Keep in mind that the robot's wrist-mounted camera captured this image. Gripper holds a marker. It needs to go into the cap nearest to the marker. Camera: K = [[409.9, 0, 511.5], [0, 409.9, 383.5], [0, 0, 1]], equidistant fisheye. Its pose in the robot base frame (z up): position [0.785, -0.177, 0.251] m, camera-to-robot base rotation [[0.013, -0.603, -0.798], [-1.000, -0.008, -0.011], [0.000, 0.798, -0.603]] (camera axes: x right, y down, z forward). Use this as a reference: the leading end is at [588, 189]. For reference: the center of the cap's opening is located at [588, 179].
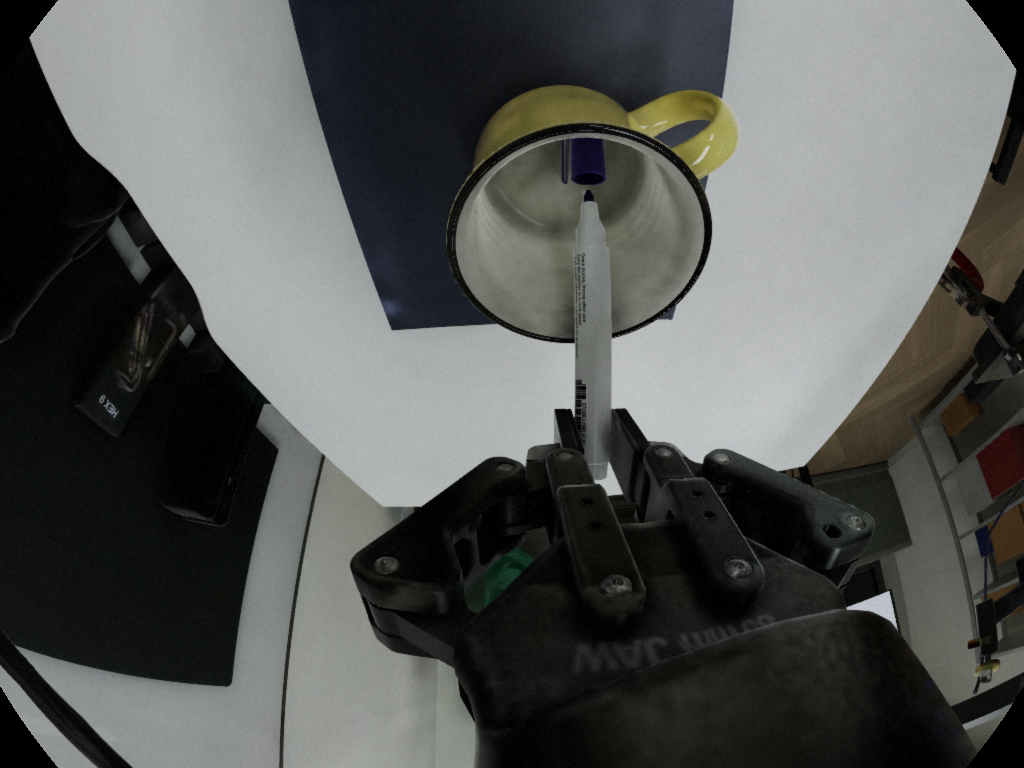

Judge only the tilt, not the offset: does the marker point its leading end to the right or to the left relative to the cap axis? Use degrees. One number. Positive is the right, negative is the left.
-1

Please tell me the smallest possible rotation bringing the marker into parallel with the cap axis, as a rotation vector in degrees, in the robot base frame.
[0, -6, 0]

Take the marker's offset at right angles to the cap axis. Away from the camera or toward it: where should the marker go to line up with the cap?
Toward it

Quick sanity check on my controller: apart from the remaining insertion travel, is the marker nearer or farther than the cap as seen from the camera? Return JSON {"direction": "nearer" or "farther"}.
{"direction": "farther"}

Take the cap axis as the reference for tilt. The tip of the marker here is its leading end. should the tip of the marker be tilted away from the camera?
no

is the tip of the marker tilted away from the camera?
yes

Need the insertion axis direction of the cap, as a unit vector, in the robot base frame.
[0.67, 0.00, -0.74]
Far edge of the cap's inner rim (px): [588, 184]
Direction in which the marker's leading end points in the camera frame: [0.01, -1.00, 0.02]
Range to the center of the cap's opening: 18.6 cm
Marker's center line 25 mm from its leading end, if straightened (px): [589, 243]
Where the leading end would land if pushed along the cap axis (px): [588, 180]
